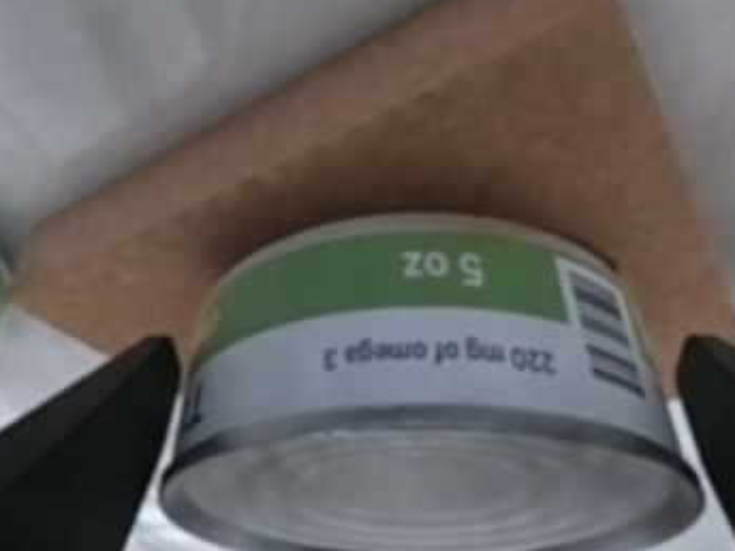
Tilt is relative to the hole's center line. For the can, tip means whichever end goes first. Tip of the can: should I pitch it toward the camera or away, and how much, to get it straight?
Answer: Away, 1.5°
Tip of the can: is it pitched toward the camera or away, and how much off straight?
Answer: Toward, 1.5°
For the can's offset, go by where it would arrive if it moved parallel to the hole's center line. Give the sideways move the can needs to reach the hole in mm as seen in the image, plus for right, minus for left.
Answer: +5.2 mm
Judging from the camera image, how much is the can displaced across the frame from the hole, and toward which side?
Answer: 5.2 mm toward the left
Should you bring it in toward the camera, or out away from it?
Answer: Out away from it
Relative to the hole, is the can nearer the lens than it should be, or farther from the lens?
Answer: Nearer
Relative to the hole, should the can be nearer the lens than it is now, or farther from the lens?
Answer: Farther
